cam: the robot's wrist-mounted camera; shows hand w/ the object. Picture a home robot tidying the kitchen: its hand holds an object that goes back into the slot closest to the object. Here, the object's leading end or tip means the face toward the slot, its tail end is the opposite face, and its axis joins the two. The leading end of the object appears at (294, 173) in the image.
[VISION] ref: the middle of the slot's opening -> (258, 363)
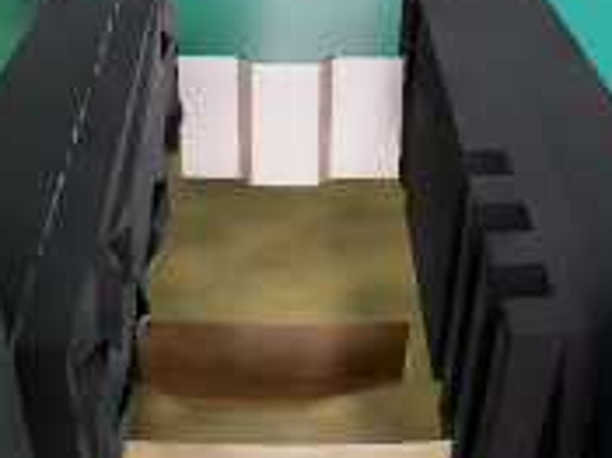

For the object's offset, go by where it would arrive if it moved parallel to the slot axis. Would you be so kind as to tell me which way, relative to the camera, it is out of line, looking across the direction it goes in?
Away from the camera
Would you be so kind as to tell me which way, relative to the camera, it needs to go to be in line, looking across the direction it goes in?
Toward the camera
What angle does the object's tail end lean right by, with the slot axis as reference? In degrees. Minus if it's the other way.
0.0
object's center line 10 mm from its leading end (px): (296, 55)
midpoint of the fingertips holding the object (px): (295, 42)
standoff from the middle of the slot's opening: 12.2 mm
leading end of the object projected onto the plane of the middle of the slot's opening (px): (293, 295)
